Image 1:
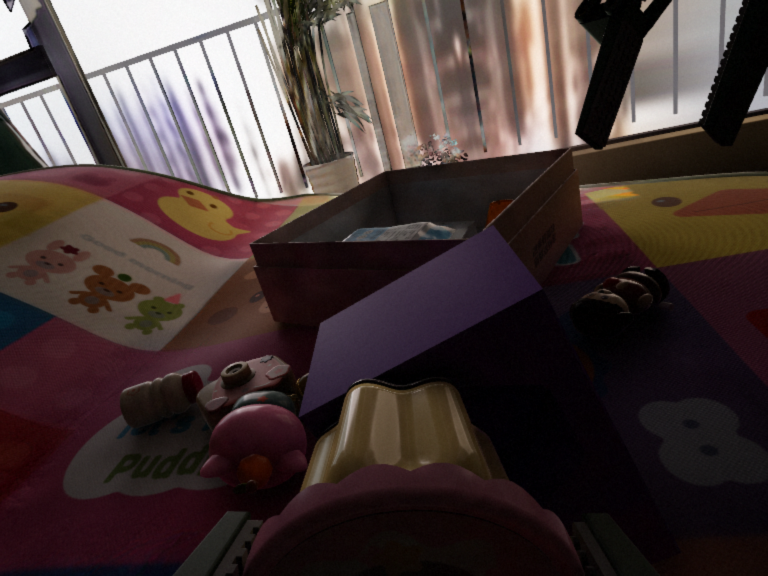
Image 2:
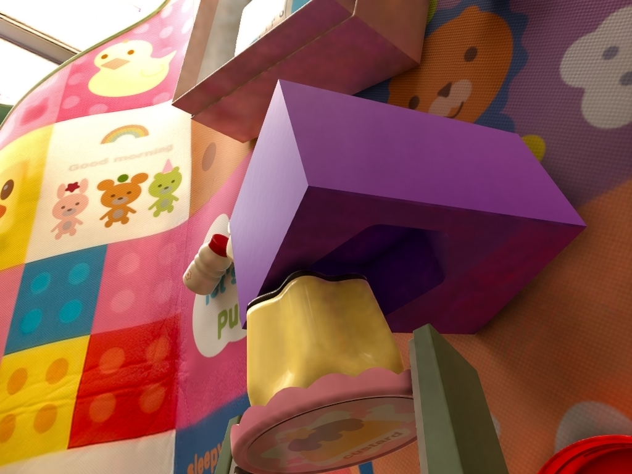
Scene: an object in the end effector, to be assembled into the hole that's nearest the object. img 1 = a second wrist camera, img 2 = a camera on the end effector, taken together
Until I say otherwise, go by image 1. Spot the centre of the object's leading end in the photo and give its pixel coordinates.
(402, 438)
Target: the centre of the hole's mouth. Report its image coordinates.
(485, 459)
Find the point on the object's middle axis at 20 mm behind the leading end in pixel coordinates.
(406, 506)
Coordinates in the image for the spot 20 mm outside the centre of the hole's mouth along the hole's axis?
(504, 526)
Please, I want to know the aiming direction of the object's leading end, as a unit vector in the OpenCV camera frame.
[0.00, -0.42, 0.91]
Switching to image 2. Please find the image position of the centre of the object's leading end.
(310, 304)
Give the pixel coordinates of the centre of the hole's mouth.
(378, 276)
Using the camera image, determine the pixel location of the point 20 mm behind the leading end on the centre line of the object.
(323, 361)
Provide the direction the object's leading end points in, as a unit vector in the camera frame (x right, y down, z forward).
[-0.20, -0.75, 0.63]
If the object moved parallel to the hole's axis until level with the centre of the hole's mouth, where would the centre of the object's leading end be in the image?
(308, 298)
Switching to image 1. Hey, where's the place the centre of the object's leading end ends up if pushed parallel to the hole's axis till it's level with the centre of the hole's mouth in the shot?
(402, 431)
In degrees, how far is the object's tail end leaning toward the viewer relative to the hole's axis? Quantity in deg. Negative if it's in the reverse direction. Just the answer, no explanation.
-1
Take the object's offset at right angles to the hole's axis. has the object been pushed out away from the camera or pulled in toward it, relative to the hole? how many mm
pulled in toward the camera, 13.1 mm
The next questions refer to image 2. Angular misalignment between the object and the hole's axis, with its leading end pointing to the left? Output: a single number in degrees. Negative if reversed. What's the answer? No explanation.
0
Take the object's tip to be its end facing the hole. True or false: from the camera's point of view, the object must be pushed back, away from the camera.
False
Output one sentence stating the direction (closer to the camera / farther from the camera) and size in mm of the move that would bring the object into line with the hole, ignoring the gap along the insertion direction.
Move it 1.1 mm closer to the camera.
